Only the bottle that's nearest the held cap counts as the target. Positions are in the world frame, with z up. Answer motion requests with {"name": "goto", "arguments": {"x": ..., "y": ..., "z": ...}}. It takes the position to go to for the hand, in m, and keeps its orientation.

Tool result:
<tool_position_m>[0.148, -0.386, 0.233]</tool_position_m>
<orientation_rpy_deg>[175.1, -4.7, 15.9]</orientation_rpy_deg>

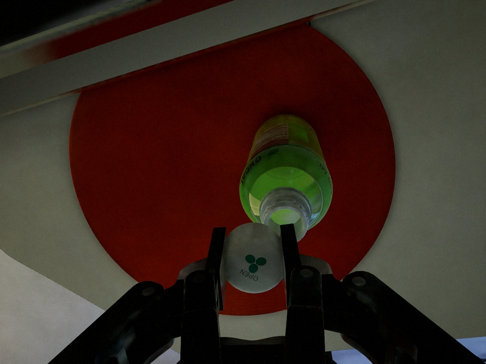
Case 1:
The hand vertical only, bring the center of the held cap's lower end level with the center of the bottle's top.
{"name": "goto", "arguments": {"x": 0.148, "y": -0.386, "z": 0.205}}
